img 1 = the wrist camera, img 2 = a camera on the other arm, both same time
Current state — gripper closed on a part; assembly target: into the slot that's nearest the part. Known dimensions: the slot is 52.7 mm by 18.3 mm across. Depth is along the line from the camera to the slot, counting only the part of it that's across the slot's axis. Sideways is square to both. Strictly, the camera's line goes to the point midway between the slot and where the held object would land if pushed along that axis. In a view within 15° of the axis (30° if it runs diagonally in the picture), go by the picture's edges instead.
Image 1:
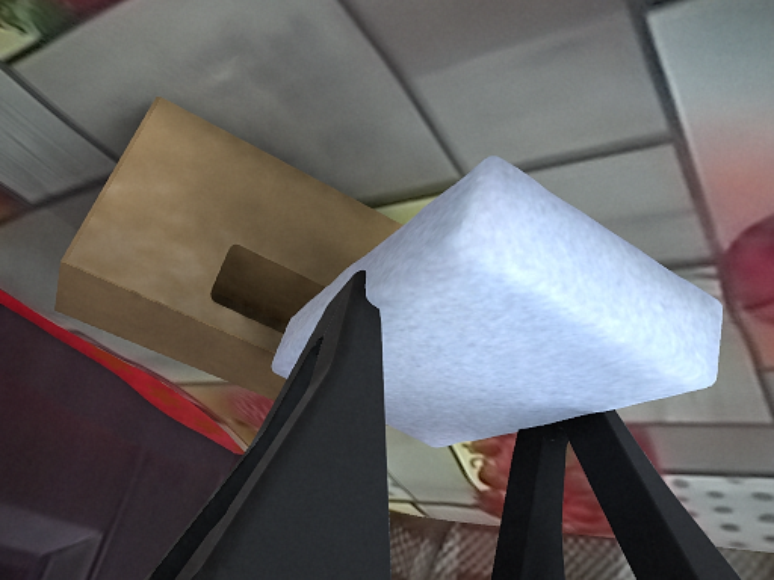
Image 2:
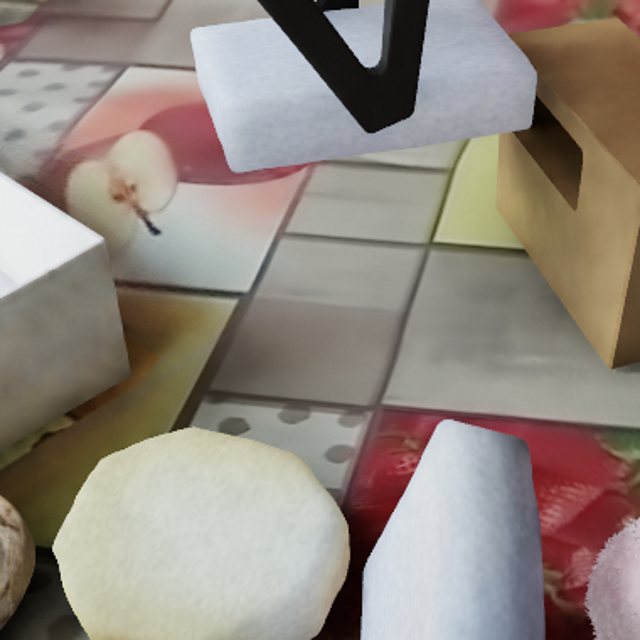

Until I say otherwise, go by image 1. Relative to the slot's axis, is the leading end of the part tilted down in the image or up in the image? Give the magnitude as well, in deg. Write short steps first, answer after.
Leading end at (364, 385)
50 mm back along its center line: (469, 338)
If it were straight, that would be at (469, 333)
The difference has a component of 5.0 px down in the image
At about 4.76 px/mm, that's 5.0 / 4.76 = 1.1 mm
Its back end leans asin(1.1 / 50) = 1° that way, so its leading end points up in the image
So: Up, 1°
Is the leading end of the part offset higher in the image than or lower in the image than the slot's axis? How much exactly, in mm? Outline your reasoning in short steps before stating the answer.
Leading end at (364, 385), slot at (309, 311)
Gap along the axis ≈ 6.3 mm
Pushed straight in, it lands at (354, 389)
Its miss has a component of 71.8 px down in the image
Scale that way ≈ 3.54 px/mm
Offset = 71.8 / 3.54 = 20.3 mm
So: Lower, 20.3 mm
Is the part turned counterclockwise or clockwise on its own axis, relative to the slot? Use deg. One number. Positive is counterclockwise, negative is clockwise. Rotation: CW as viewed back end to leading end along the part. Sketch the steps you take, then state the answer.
Across its leading end, its midline runs from (278, 343) to (443, 423)
Matched to the slot, that would run from (277, 346) to (444, 420)
So it's rolled about 2° clockwise
So: -2
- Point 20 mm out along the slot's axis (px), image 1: (337, 287)
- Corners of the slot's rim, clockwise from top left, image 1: (232, 241), (399, 321), (383, 378), (206, 299)
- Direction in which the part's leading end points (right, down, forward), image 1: [-0.45, 0.31, 0.84]
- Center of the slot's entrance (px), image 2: (544, 139)
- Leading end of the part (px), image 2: (505, 59)
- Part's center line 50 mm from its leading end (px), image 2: (344, 80)
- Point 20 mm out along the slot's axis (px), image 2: (483, 150)
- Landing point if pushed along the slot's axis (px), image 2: (524, 56)
